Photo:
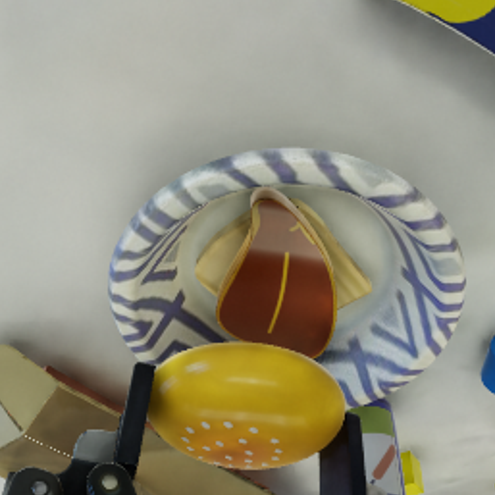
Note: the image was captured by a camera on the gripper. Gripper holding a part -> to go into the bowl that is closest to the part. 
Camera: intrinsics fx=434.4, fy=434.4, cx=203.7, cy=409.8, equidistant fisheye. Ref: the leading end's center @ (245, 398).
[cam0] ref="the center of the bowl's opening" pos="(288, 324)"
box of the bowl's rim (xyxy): [131, 184, 442, 409]
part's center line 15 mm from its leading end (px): (242, 436)
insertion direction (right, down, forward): [0.08, -0.84, 0.53]
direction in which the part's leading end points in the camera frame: [0.11, -0.87, 0.48]
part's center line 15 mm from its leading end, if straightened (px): (243, 434)
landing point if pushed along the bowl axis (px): (247, 324)
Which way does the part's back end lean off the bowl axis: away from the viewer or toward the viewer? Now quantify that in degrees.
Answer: away, 3°
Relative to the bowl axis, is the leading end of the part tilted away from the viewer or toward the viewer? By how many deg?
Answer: toward, 3°
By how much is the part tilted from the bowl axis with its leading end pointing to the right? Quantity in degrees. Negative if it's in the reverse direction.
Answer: +2
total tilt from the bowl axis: 4°
